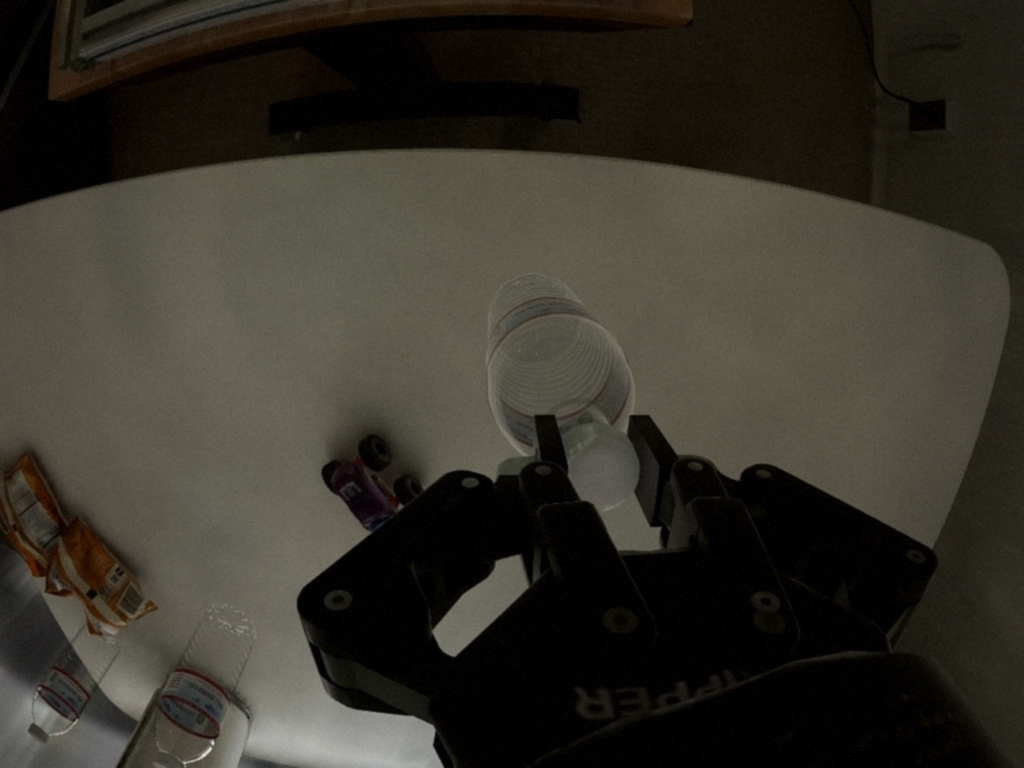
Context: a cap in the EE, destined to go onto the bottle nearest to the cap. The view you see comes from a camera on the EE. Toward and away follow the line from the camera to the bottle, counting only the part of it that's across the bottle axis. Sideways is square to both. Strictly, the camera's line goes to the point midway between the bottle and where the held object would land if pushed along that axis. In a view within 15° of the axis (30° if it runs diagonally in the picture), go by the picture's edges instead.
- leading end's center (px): (592, 461)
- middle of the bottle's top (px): (581, 448)
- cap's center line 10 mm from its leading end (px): (597, 476)
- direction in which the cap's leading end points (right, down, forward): [-0.02, -0.34, 0.94]
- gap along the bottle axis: 0.0023 m
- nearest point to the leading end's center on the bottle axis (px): (582, 451)
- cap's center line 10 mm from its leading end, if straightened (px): (597, 476)
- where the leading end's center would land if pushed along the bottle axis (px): (591, 457)
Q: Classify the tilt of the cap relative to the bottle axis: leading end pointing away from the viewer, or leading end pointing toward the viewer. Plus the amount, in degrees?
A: away, 1 degree
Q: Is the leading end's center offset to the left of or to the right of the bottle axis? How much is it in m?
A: right, 0.0020 m
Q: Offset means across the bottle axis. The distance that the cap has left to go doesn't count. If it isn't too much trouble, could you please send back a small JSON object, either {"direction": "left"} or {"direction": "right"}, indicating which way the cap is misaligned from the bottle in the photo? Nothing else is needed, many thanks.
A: {"direction": "right"}
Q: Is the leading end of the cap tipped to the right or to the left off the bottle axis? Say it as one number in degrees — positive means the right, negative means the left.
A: 0
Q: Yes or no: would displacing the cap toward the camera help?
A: Yes
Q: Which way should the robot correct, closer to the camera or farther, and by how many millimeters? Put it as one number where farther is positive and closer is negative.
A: -4.5 mm
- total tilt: 1 degree
